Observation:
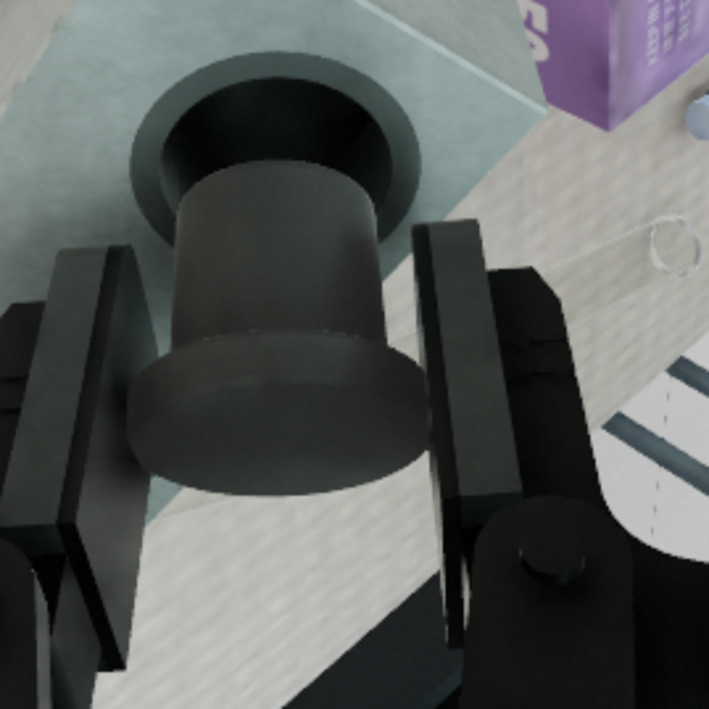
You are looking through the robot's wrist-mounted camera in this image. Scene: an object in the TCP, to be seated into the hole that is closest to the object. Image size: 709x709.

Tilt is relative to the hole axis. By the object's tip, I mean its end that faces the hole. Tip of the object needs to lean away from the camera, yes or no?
Yes

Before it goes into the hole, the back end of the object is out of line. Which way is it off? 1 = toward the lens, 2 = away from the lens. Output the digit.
2

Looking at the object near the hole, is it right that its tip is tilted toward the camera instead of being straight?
Yes
